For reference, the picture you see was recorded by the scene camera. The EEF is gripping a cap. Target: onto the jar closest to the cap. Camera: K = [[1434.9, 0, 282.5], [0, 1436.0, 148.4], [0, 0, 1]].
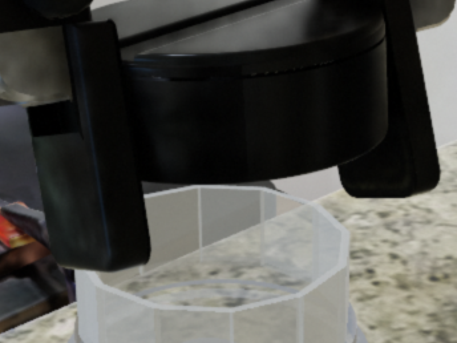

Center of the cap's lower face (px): [230, 135]
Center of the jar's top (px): [213, 242]
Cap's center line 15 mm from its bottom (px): [224, 48]
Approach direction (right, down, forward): [0.00, 0.92, 0.40]
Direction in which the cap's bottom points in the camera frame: [0.05, 0.95, 0.30]
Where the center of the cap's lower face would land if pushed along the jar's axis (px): [231, 228]
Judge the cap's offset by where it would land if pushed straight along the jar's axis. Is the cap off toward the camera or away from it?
away
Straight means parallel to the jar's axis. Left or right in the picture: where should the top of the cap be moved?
Right
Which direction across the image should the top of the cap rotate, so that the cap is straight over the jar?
Right
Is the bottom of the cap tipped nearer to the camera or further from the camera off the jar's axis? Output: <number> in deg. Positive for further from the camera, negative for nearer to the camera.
-7
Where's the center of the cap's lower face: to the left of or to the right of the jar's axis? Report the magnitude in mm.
3 mm right
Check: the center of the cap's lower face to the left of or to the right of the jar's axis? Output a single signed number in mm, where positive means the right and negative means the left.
3
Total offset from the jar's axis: 6 mm
